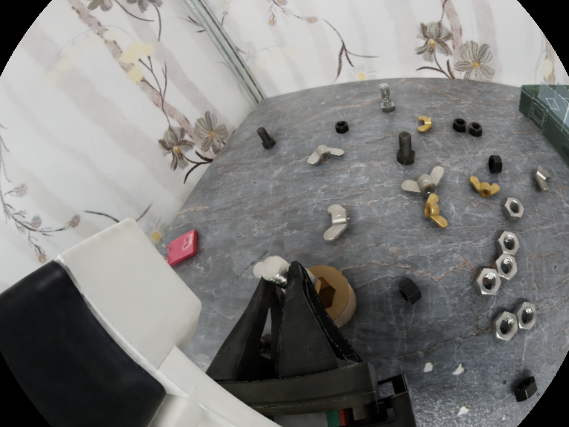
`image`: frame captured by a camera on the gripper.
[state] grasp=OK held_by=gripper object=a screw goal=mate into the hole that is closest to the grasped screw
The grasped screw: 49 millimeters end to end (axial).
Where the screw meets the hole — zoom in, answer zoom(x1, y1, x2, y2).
zoom(250, 230, 360, 340)
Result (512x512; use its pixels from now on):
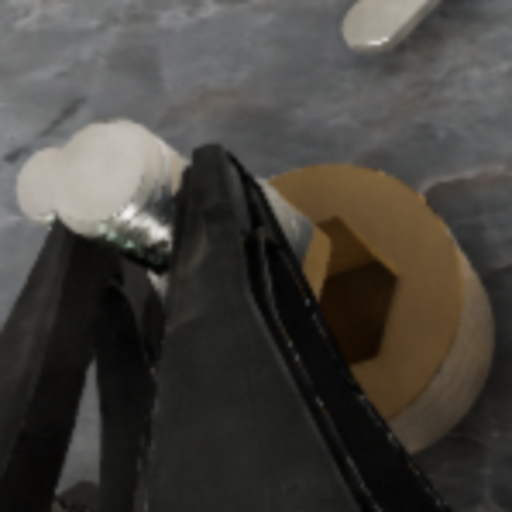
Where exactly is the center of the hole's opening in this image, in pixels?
[316, 299]
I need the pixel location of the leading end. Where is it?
[257, 272]
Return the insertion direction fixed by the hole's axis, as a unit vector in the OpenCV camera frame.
[0.42, 0.55, 0.72]
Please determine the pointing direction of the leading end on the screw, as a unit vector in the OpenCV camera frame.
[0.48, 0.53, 0.70]
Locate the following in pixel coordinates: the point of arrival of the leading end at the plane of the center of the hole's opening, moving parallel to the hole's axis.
[289, 296]
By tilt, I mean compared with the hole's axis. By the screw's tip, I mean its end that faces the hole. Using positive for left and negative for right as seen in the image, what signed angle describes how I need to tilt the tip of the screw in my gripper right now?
4°
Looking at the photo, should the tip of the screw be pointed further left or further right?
It should be pointed further left.
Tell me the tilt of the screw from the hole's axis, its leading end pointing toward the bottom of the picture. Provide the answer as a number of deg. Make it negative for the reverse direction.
0
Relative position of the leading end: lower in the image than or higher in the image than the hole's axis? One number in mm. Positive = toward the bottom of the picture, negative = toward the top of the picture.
-1
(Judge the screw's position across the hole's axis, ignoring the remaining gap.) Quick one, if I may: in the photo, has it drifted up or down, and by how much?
Up, 1 mm
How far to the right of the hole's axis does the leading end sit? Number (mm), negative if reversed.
-5
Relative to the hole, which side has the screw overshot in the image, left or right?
Left
